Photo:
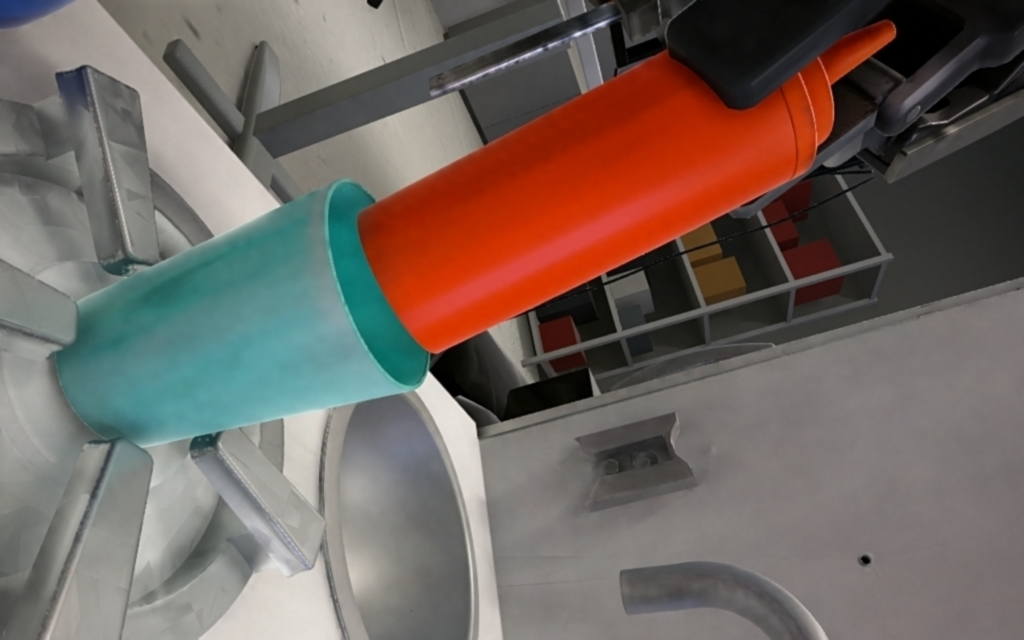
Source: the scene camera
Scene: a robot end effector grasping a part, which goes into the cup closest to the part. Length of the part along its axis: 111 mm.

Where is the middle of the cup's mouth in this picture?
(384, 284)
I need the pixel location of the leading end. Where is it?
(400, 282)
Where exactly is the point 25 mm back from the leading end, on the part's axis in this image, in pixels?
(502, 230)
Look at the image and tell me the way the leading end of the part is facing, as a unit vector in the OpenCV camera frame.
[-0.89, 0.44, 0.11]
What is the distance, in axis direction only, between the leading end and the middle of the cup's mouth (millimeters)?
3.4
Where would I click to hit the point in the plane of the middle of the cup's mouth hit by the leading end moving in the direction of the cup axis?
(386, 287)
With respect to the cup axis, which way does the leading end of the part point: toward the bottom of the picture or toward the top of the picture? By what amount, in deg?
8.6° down
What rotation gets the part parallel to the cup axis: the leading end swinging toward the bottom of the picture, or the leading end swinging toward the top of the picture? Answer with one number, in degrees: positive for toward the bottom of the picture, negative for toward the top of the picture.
-8.6
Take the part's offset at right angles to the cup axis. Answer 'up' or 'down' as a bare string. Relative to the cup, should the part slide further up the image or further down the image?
up
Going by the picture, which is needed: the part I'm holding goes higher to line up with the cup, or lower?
higher
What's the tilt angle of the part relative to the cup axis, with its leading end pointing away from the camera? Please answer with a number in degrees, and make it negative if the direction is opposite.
-4.4
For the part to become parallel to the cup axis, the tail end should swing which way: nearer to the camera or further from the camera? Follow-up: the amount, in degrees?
4.4° nearer
